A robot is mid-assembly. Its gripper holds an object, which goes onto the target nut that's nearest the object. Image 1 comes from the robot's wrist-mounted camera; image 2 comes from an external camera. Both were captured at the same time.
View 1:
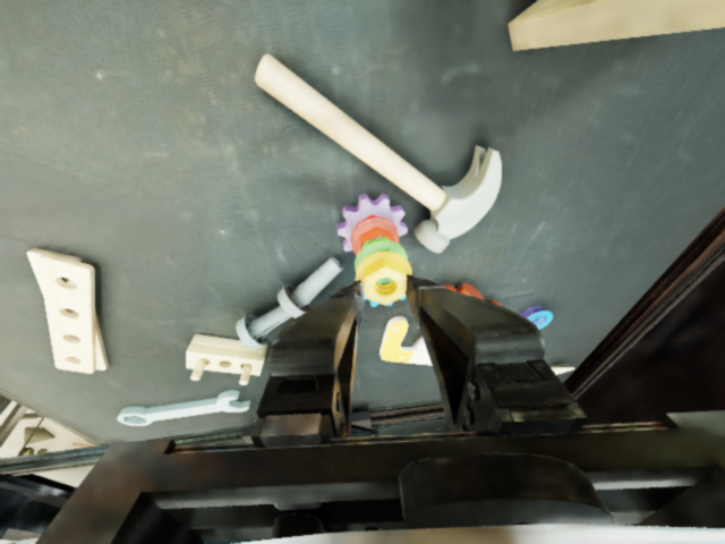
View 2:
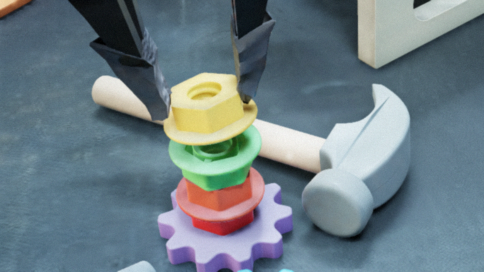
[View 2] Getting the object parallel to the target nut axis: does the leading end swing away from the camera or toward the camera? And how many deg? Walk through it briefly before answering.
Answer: Leading end at (210, 119)
10 mm back along its center line: (205, 96)
If it were straight, that would be at (207, 97)
The difference has a component of 1.9 px away from the camera
At about 1.64 px/mm, that's 1.9 / 1.64 = 1.2 mm
Its tail end leans asin(1.2 / 10) = 7° that way, so its leading end points toward the camera
Final answer: away, 7 degrees
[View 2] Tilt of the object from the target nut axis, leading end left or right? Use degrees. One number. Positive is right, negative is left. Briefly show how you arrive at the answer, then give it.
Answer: Leading end at (210, 119)
10 mm back along its center line: (205, 96)
If it were straight, that would be at (207, 97)
The difference has a component of 2.4 px left
At about 2.82 px/mm, that's 2.4 / 2.82 = 0.9 mm
Its tail end leans asin(0.9 / 10) = 5° that way, so its leading end points right
Final answer: 5
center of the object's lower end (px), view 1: (383, 275)
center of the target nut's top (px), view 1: (381, 264)
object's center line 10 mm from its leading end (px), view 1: (385, 284)
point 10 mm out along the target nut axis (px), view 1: (384, 274)
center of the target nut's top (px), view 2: (214, 142)
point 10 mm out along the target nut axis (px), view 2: (212, 120)
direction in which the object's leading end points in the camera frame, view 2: [0.18, 0.83, 0.52]
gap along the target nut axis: 10.8 mm
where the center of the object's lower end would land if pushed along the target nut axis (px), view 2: (213, 142)
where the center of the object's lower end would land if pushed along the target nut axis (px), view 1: (380, 264)
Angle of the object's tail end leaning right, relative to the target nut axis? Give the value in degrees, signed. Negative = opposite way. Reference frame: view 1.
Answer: -4
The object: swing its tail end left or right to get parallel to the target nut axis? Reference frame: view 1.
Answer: right
